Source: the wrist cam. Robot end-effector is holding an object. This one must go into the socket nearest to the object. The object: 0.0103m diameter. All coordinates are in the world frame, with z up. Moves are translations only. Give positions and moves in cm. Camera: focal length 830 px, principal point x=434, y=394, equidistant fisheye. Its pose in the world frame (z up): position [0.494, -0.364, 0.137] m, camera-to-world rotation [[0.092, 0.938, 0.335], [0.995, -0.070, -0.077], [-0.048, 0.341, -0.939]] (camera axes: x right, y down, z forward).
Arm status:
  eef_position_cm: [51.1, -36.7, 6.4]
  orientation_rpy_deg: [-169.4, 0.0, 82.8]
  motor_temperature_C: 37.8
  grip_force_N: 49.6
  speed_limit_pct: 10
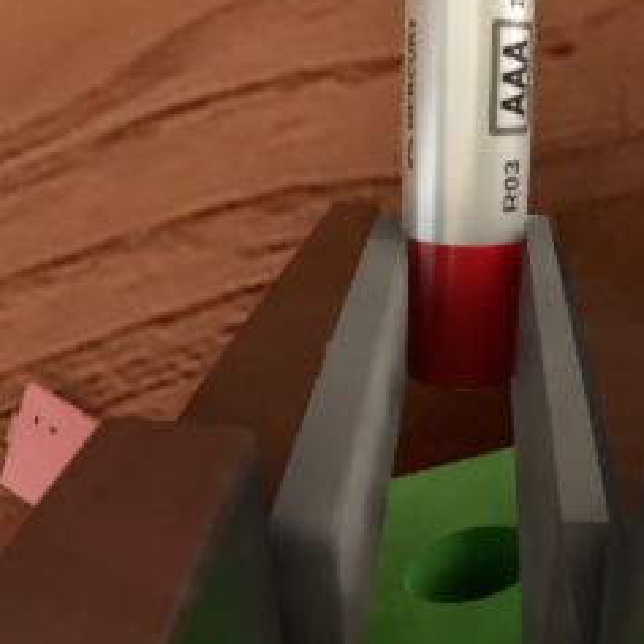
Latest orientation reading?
[-169.4, 0.0, 82.8]

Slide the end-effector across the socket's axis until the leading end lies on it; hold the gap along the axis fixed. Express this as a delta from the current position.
[0.0, -0.3, 0.2]
